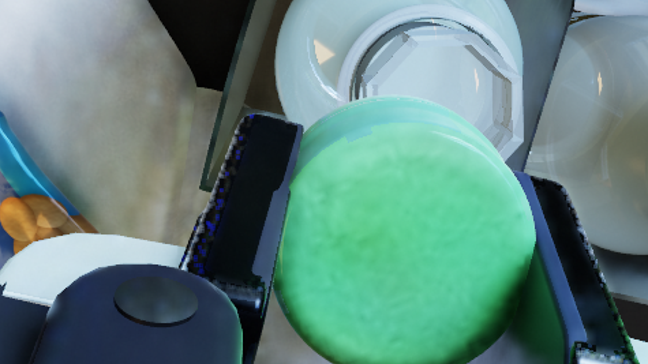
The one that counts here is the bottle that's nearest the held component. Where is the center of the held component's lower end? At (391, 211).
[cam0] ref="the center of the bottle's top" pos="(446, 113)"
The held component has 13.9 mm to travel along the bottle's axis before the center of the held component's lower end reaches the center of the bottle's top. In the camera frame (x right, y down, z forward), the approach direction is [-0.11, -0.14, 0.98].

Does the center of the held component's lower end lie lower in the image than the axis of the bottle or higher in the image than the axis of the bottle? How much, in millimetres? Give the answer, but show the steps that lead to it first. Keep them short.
Leading end at (391, 211), bottle at (446, 113)
Gap along the axis ≈ 13.9 mm
Pushed straight on, it lands at (383, 185)
Its miss has a component of 69.9 px toward the bottom of the picture
Scale that way ≈ 7.96 px/mm
Offset = 69.9 / 7.96 = 8.8 mm
Answer: Lower, 8.8 mm
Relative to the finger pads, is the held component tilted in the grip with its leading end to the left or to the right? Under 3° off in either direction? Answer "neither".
neither
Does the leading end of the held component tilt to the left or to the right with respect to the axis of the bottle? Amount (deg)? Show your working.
Leading end at (391, 211)
10 mm back along its center line: (398, 235)
If it were straight, that would be at (398, 235)
The difference has a component of 0.0 px to the left
At about 10.08 px/mm, that's 0.0 / 10.08 = 0.0 mm
Its tail end leans asin(0.0 / 10) = 0° that way
Answer: 0°
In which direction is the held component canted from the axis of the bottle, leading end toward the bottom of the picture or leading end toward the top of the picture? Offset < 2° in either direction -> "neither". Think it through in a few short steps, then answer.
Leading end at (391, 211)
10 mm back along its center line: (398, 235)
If it were straight, that would be at (398, 235)
The difference has a component of 0.1 px toward the bottom of the picture
At about 9.83 px/mm, that's 0.1 / 9.83 = 0.0 mm
Its tail end leans asin(0.0 / 10) = 0° that way
Answer: neither
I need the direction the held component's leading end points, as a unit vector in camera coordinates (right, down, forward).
[-0.11, -0.14, 0.98]
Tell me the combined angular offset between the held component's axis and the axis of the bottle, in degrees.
0°
